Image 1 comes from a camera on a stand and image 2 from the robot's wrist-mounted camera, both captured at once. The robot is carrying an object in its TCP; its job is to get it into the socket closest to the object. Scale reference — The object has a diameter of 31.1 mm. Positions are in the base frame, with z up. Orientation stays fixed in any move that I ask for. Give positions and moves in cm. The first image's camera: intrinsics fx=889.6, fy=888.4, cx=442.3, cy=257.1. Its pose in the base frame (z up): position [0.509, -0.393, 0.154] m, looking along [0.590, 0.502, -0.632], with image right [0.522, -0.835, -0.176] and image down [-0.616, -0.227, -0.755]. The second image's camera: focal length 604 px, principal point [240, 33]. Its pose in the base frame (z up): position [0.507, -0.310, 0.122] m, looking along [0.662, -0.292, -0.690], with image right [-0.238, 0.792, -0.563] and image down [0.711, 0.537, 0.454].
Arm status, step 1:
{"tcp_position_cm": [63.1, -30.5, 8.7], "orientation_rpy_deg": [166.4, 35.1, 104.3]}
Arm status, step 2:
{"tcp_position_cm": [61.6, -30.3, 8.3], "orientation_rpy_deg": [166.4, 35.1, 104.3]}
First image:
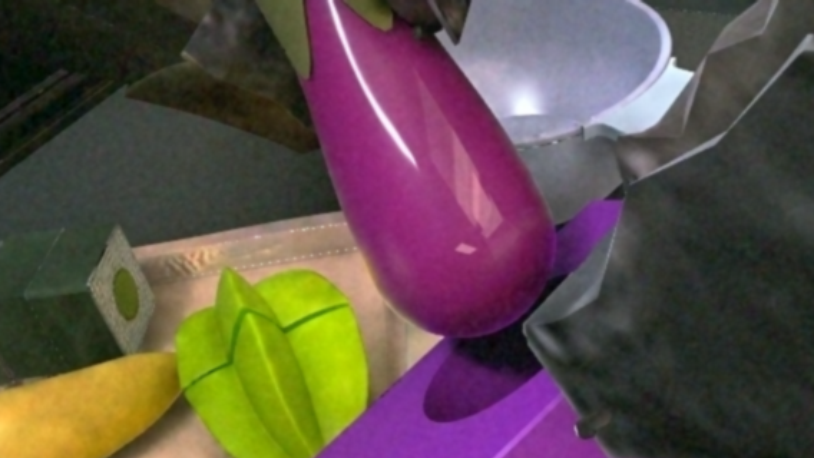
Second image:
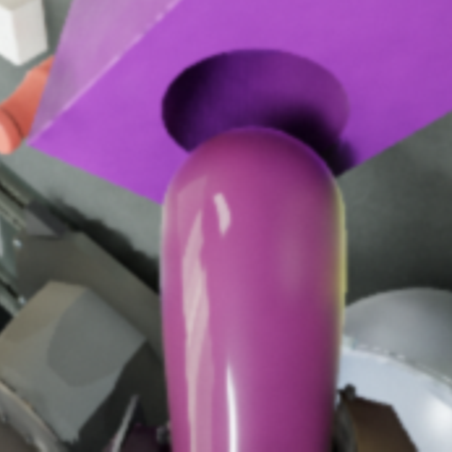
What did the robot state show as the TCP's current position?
[61.6, -30.3, 8.3]
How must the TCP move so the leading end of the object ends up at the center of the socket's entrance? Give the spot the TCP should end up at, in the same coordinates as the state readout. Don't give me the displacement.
[61.4, -30.4, 8.1]
